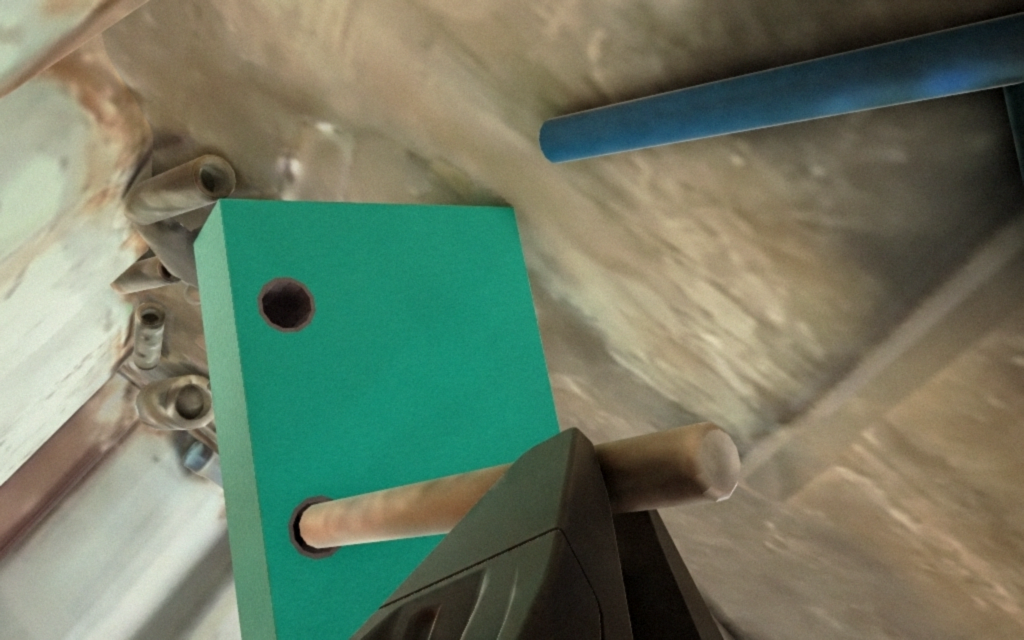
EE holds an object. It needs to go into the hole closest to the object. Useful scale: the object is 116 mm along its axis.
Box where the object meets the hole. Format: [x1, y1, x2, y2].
[160, 420, 380, 640]
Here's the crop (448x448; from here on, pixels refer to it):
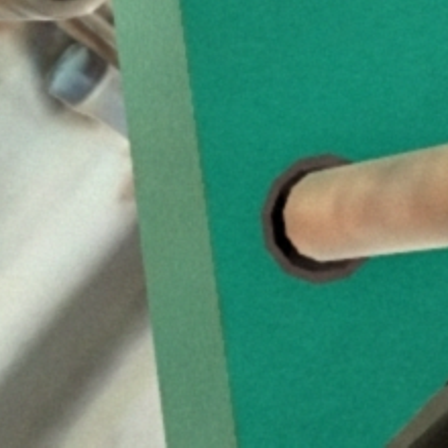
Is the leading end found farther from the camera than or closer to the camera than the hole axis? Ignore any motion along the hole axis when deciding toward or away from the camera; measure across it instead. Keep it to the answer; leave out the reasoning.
Closer
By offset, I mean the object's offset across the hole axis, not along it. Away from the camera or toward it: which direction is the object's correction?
Away from the camera.
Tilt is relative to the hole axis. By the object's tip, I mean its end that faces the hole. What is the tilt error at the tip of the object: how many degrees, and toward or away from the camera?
7° toward the camera
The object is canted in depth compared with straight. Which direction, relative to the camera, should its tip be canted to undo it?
Away from the camera
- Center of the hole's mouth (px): [323, 218]
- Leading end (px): [320, 215]
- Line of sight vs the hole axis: 19°
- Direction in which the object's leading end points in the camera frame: [-0.61, 0.26, 0.74]
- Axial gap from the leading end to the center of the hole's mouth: 22.8 mm
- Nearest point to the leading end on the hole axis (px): [387, 205]
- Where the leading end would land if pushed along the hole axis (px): [261, 227]
